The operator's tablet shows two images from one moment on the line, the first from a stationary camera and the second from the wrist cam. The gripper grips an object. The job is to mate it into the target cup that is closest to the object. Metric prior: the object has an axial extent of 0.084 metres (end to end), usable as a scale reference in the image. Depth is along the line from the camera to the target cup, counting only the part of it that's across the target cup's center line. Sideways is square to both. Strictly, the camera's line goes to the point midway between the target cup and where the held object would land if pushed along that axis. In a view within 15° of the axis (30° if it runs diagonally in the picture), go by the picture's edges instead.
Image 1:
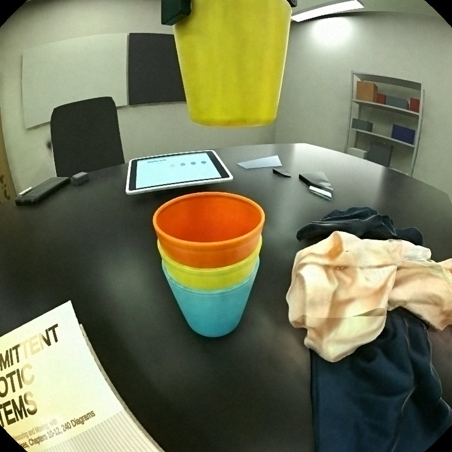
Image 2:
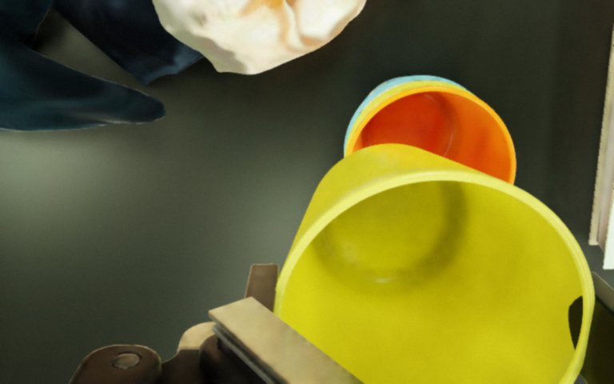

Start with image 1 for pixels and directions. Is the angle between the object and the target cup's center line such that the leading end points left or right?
Right
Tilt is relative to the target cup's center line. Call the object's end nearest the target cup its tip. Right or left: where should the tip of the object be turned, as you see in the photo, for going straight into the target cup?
left
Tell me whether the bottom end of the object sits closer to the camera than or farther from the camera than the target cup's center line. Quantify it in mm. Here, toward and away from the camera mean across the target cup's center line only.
17.3 mm farther
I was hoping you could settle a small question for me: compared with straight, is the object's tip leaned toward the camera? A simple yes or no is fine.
No
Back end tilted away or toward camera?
toward
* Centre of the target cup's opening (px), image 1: (208, 211)
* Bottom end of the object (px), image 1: (232, 123)
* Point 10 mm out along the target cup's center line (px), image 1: (208, 198)
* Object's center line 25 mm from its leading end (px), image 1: (232, 87)
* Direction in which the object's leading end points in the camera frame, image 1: [0.02, 0.83, 0.56]
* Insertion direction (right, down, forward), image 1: [-0.01, 0.86, 0.51]
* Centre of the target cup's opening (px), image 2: (429, 171)
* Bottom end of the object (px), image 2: (386, 216)
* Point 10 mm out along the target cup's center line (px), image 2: (432, 178)
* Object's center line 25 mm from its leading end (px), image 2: (396, 241)
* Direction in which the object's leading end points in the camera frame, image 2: [-0.01, -0.28, 0.96]
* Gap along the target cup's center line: 59.0 mm
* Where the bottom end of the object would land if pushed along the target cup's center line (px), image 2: (376, 173)
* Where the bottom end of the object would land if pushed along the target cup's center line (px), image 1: (231, 201)
